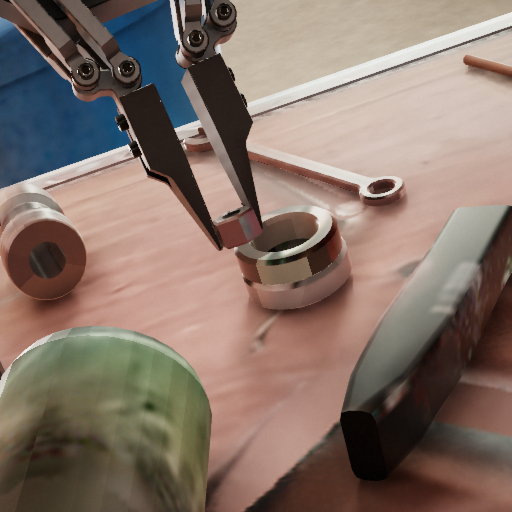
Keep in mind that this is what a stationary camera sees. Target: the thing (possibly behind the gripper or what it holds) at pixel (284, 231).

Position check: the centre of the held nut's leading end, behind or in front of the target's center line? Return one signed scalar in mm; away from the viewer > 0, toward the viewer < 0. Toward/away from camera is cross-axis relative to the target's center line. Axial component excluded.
-6.7
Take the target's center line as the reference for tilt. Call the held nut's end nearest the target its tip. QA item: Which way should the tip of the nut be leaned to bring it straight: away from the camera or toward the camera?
The tip should be leaned 16° away from the camera.
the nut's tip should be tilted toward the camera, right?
no
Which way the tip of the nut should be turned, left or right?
It should be turned to the left.
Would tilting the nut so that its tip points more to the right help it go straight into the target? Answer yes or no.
no
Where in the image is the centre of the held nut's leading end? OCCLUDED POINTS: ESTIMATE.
(242, 240)
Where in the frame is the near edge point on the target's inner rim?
(290, 248)
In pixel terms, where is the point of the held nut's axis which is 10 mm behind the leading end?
(231, 214)
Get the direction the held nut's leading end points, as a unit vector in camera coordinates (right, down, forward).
[0.38, 0.89, 0.24]
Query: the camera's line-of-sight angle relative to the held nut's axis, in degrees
77°
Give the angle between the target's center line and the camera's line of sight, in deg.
61°
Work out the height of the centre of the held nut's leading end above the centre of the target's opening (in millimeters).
5.4 mm
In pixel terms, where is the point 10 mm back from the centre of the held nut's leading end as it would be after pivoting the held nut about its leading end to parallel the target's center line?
(234, 215)
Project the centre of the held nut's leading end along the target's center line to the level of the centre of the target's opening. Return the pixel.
(246, 253)
